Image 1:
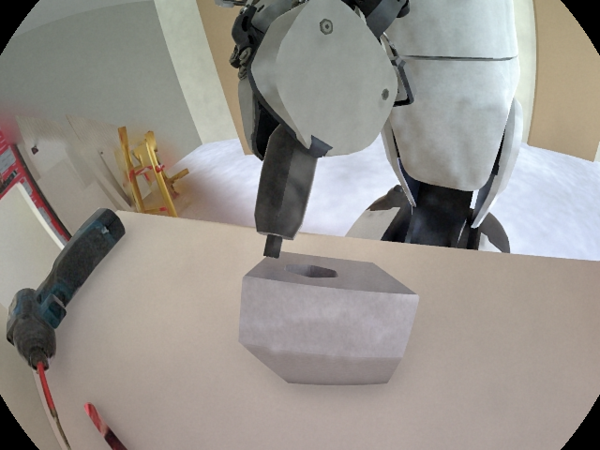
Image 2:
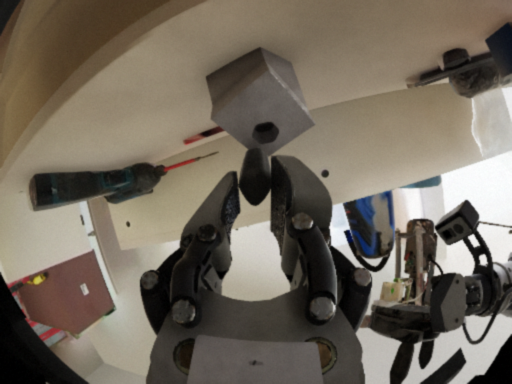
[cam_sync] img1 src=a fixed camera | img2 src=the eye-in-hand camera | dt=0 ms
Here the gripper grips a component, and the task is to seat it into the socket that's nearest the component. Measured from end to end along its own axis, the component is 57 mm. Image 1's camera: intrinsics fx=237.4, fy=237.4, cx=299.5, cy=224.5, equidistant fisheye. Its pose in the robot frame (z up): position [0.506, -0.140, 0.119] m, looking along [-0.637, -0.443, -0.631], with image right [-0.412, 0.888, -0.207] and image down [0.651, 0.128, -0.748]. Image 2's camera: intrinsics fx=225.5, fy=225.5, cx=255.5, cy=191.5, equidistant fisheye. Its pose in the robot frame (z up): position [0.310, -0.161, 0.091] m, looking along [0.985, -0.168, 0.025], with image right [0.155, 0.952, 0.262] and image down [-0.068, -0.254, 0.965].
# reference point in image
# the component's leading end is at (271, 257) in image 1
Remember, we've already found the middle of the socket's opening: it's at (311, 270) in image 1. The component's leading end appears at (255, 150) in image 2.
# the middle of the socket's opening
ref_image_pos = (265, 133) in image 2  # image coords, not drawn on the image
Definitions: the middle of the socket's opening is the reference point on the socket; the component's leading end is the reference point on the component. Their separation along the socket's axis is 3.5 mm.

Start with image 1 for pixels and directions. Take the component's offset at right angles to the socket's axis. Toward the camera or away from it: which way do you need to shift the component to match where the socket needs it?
Away
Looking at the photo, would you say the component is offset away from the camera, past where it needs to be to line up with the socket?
No
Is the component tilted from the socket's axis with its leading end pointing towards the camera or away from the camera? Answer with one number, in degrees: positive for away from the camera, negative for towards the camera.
-11.5
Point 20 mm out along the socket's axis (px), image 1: (319, 211)
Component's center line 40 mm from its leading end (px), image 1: (294, 145)
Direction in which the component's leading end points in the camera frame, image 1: [-0.18, 0.97, -0.17]
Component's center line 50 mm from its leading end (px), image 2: (255, 194)
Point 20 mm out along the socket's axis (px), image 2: (269, 151)
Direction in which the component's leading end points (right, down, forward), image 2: [0.01, -0.62, 0.78]
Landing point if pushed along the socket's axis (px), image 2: (255, 147)
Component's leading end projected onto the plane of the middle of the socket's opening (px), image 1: (270, 267)
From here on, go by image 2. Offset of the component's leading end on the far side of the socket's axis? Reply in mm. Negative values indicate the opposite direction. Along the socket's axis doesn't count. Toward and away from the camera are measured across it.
11.0
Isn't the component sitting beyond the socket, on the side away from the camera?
Yes
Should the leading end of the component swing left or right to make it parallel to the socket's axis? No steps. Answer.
Left
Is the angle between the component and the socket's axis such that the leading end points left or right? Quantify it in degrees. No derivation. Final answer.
Right, 3.7°
